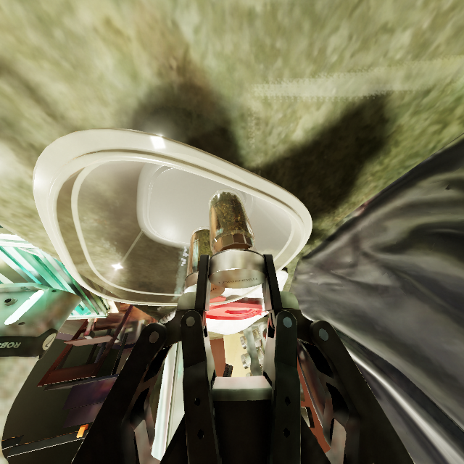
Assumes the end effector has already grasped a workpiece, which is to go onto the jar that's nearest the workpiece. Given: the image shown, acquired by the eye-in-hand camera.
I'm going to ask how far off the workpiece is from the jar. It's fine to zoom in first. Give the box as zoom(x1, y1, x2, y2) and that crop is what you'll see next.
zoom(170, 220, 270, 320)
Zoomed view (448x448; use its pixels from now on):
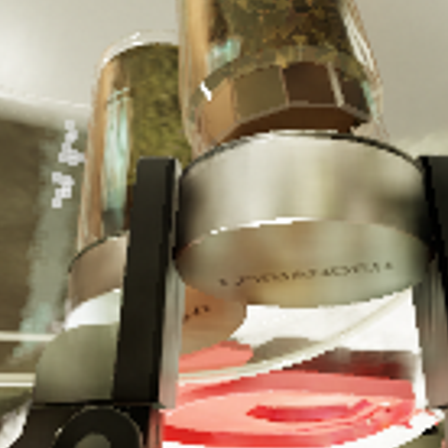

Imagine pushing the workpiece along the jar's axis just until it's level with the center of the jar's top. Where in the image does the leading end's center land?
(295, 161)

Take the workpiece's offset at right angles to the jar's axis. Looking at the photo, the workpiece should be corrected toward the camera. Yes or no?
No

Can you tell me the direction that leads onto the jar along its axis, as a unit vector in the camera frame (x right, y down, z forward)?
[-0.14, -0.70, 0.70]

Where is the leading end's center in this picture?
(301, 191)

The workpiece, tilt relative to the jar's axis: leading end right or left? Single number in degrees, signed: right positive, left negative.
7.9

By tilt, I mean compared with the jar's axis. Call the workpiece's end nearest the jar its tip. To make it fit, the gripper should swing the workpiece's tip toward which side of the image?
Left

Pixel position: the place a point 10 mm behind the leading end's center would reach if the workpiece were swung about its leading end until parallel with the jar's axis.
(311, 242)

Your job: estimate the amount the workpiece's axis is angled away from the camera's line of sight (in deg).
65.0°

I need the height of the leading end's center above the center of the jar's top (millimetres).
6.6 mm

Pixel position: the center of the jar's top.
(294, 168)

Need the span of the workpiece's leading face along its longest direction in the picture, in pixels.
253 px

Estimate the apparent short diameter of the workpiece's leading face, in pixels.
110 px

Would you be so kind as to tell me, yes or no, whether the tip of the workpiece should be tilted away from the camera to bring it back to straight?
Yes

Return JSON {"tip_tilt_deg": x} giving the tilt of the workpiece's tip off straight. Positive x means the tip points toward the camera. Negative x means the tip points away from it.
{"tip_tilt_deg": 7.2}

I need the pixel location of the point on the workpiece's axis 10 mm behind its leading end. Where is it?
(303, 246)

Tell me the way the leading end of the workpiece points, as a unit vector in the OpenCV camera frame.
[-0.02, -0.80, 0.61]
